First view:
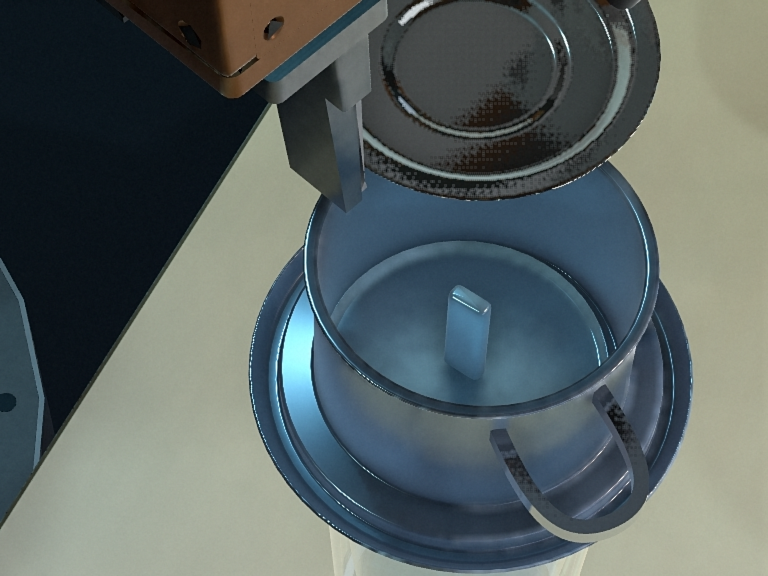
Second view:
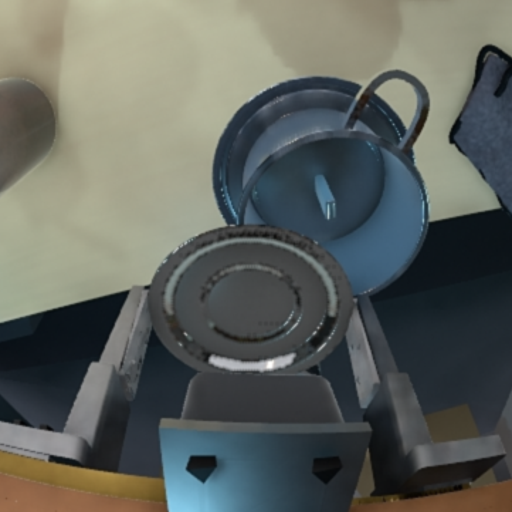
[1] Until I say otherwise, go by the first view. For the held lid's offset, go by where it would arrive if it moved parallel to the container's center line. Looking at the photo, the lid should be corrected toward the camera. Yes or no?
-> Yes
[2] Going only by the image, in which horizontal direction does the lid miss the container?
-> Leftward
